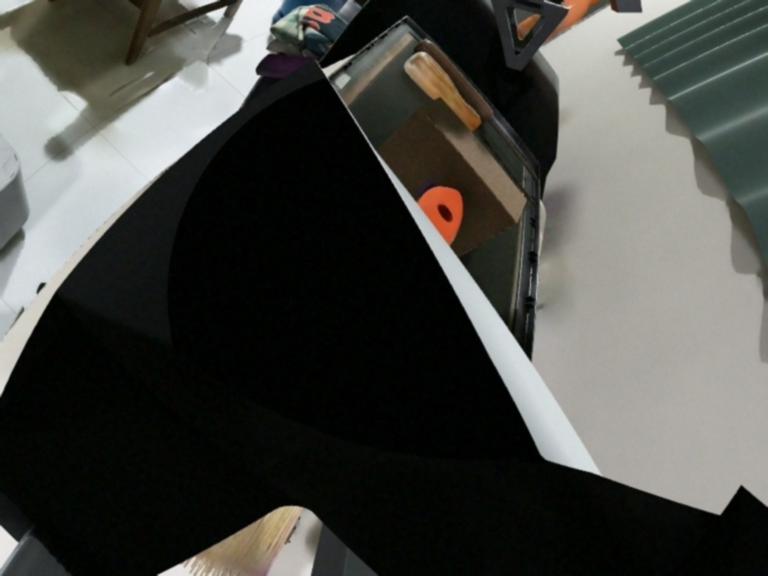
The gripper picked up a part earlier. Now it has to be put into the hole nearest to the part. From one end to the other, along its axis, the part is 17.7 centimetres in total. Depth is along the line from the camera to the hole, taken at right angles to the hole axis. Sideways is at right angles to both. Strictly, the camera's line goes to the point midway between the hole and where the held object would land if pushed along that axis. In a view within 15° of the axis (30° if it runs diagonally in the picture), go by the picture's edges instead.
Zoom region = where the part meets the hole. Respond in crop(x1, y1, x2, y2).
crop(380, 90, 520, 230)
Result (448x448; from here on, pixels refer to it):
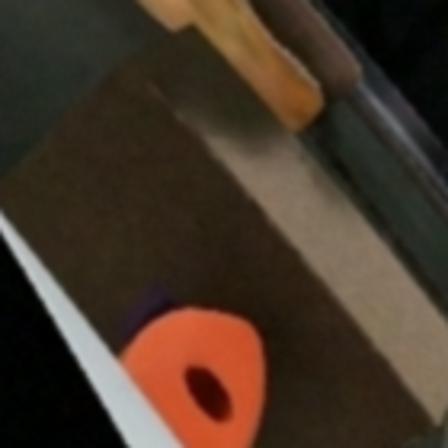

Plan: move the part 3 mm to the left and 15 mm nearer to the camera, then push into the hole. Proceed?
No. That move goes the wrong way. Move the part 3 mm to the left and 15 mm further from the camera. Then guide it straight in.
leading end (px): (240, 341)
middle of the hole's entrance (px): (189, 370)
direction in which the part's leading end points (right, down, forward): [0.49, -0.58, 0.65]
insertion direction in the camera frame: [0.47, -0.59, 0.66]
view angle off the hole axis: 34°
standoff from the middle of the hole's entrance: 8 mm
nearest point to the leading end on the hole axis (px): (171, 391)
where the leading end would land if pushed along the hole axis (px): (255, 321)
